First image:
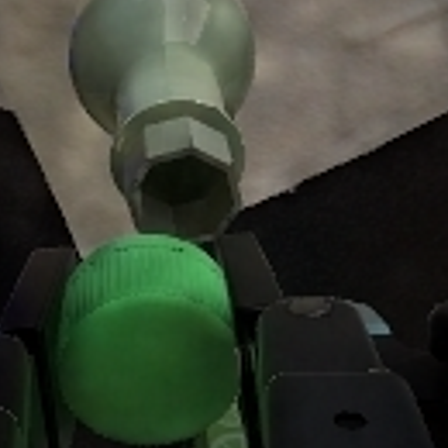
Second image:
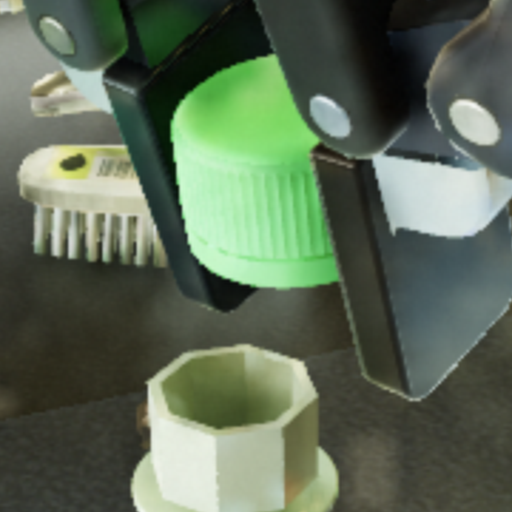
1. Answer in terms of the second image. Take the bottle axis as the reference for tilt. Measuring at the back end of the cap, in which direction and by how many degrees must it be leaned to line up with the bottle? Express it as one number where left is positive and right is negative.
-6°
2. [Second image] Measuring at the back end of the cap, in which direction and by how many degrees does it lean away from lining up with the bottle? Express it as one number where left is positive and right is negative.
+6°
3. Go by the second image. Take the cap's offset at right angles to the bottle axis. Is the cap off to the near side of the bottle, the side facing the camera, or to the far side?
near
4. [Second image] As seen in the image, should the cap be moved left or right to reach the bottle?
Left
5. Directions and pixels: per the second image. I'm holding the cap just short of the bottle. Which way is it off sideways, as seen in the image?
Right.
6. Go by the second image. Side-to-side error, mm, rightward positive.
8.5 mm
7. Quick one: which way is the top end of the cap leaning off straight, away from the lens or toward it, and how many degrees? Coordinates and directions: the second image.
Toward the lens, 5°
